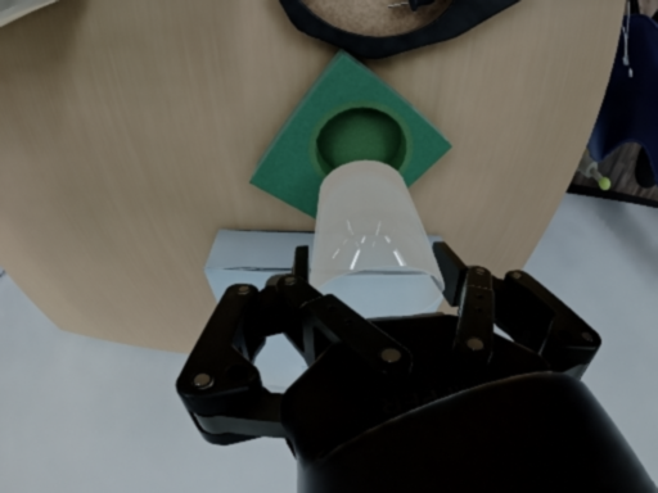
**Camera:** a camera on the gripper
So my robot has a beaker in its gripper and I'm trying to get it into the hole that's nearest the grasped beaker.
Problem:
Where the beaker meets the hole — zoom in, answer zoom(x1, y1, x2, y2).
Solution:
zoom(210, 60, 520, 370)
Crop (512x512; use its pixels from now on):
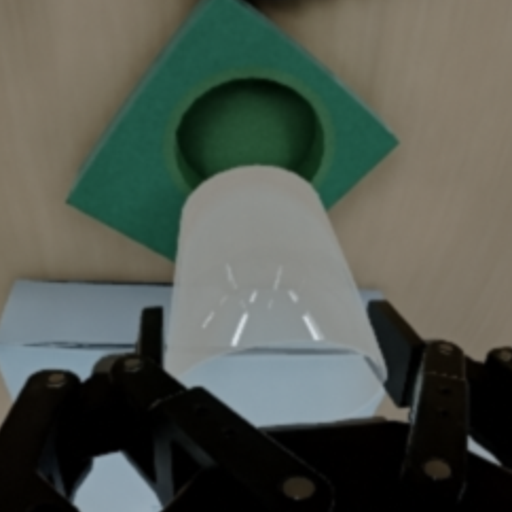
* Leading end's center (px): (252, 221)
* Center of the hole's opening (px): (250, 149)
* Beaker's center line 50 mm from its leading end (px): (266, 321)
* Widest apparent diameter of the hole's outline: 151 px
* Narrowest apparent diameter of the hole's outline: 134 px
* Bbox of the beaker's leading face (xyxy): [180, 164, 322, 267]
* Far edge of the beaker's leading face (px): (260, 266)
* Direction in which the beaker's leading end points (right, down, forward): [-0.03, -0.82, 0.58]
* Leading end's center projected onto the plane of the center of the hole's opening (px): (247, 191)
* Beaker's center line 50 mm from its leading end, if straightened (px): (264, 306)
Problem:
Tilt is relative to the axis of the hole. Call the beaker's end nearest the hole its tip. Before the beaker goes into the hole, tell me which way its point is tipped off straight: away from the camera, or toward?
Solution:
Toward
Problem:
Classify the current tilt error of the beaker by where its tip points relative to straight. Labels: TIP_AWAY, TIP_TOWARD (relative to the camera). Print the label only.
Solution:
TIP_TOWARD
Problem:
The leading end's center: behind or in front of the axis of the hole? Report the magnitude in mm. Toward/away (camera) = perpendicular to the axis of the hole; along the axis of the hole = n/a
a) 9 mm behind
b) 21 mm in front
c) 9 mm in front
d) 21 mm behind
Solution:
d
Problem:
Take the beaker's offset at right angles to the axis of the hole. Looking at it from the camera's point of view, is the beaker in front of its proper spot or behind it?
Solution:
behind
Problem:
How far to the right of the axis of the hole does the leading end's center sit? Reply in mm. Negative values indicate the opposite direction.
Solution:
-5
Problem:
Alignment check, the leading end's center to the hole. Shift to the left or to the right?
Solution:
Right
